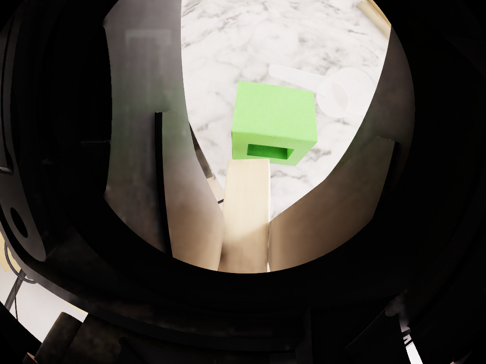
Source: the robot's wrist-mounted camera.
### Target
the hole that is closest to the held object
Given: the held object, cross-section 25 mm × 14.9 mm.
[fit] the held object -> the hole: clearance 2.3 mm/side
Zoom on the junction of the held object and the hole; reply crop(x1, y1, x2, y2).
crop(120, 60, 360, 300)
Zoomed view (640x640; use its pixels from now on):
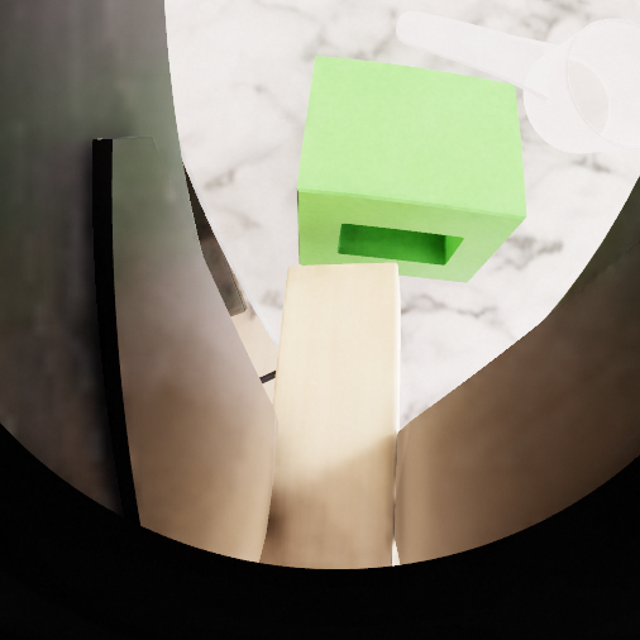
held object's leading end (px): (346, 280)
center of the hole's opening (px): (397, 245)
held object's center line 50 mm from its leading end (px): (333, 495)
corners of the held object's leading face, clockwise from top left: (287, 264), (397, 261), (400, 294), (300, 297)
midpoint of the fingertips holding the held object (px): (329, 451)
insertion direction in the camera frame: [0.09, -0.97, 0.24]
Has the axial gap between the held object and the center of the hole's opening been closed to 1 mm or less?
no
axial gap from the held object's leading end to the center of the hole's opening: 12 mm
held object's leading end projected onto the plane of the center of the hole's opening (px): (349, 235)
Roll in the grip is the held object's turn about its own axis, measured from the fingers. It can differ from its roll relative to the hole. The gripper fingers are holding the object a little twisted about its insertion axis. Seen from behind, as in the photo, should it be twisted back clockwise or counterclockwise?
Clockwise
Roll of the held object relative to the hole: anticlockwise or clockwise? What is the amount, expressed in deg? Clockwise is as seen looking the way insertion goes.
anticlockwise, 13 deg
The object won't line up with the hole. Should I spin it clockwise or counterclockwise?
Spin it 13° clockwise.
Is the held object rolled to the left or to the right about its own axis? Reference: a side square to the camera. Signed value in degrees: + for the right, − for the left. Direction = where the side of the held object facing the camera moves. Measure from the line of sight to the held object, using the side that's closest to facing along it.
-9
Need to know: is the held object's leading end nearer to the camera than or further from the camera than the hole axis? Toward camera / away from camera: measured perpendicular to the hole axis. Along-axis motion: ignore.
nearer
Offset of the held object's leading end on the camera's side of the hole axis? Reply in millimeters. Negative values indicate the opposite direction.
4
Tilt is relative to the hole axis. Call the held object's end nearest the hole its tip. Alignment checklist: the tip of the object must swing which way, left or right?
right
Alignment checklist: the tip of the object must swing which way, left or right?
right
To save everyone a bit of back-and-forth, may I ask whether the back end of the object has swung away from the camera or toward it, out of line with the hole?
Toward
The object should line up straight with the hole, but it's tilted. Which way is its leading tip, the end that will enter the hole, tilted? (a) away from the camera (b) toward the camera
a
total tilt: 13 deg
